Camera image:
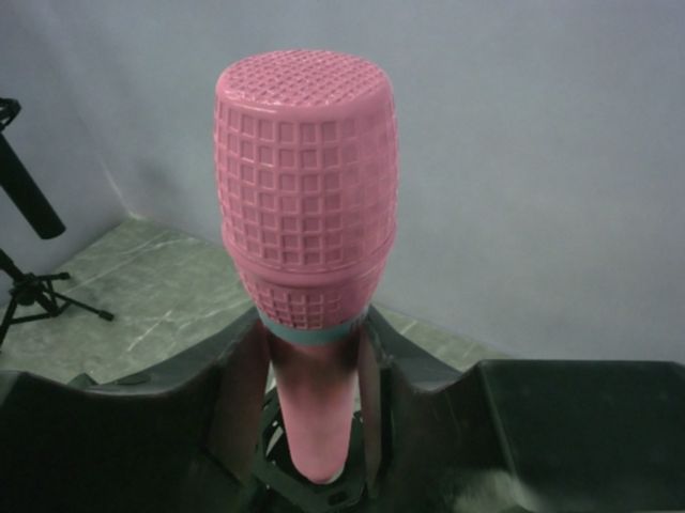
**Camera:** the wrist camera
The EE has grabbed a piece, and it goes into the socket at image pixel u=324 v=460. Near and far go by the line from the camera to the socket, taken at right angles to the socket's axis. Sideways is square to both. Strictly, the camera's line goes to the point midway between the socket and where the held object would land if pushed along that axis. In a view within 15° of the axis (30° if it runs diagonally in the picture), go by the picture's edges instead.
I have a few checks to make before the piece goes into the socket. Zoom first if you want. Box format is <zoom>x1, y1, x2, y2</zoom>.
<zoom>240, 393, 360, 513</zoom>
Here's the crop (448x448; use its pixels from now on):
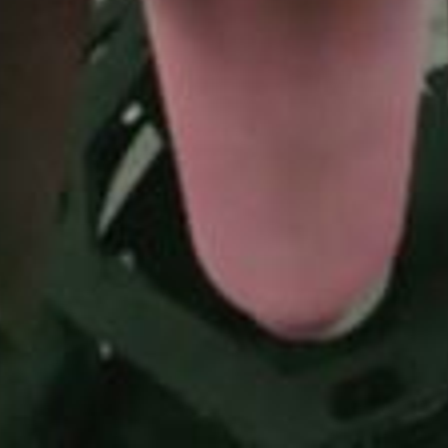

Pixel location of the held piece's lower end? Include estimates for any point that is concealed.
(301, 287)

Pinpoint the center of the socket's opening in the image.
(315, 250)

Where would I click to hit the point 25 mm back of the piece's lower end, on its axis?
(299, 233)

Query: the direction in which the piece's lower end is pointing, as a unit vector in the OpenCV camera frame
[-0.03, 0.72, 0.69]

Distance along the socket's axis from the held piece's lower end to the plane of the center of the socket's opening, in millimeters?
23.5 mm

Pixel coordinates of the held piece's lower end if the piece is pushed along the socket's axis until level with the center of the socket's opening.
(320, 329)

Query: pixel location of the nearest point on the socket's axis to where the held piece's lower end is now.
(296, 205)

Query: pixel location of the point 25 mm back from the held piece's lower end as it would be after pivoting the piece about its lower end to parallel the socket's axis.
(277, 236)

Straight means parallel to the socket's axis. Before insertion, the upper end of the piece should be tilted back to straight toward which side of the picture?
Left

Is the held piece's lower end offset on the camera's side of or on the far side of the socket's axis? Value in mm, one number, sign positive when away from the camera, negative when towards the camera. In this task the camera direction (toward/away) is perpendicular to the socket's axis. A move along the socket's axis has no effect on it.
-12.3

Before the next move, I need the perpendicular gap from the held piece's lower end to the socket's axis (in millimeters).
13.2
